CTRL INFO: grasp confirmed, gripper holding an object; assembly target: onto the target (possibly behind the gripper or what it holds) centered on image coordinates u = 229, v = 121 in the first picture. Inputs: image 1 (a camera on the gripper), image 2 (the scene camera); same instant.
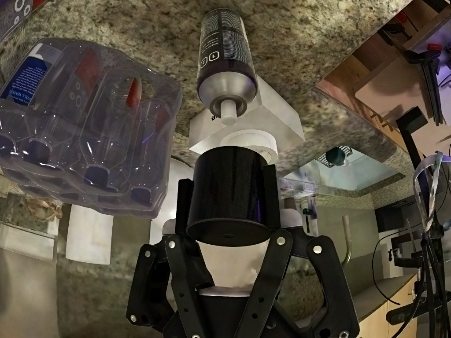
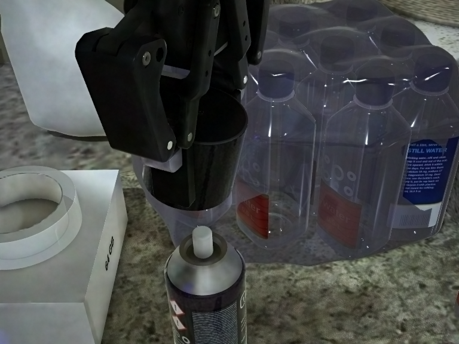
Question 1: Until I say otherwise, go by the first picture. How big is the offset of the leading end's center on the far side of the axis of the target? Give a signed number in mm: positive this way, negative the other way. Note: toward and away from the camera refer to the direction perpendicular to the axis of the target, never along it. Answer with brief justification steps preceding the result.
The first picture: leading end at (231, 170), target at (229, 121)
The second picture: leading end at (188, 177), target at (201, 231)
Let g be the gap along the axis, d the offset away from the first picture's camera, and s the offset to the right in the first picture
s ≈ 0.0 mm
In the first picture it looks 34.4 mm out along the axis: 0.79 g + 0.61 d = 34.4
In the second picture it looks -5.6 mm across the axis (right is positive): -0.68 d - 0.74 s = -5.6
Solving: g = 37.2 mm, d = 8.2 mm
Answer: 8.2
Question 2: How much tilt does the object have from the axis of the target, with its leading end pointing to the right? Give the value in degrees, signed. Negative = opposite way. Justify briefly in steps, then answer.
Leading end at (231, 170)
30 mm back along its center line: (229, 209)
If it were straight, that would be at (233, 212)
The difference has a component of 3.4 px to the left
At about 1.57 px/mm, that's 3.4 / 1.57 = 2.2 mm
Its back end leans asin(2.2 / 30) = 4° that way, so its leading end points to the right
Answer: 4
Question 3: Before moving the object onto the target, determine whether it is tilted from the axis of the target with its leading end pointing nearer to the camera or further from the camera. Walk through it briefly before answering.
If it were straight, the object would be seen about 66° from end-on
It's seen about 54° from end-on
Its back end leans 66 - 54 = 12° nearer to the camera, so its leading end points further from the camera
Answer: Further
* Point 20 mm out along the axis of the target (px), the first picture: (230, 143)
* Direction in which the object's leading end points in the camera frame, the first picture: [0.05, -0.80, 0.59]
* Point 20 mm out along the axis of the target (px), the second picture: (200, 206)
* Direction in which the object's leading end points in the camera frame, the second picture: [-0.18, 0.73, 0.66]
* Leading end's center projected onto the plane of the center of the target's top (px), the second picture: (192, 225)
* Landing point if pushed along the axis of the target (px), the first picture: (229, 127)
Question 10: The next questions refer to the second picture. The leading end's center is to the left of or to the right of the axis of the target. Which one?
Left
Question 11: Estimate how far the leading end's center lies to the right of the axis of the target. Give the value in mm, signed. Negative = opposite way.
-5.5
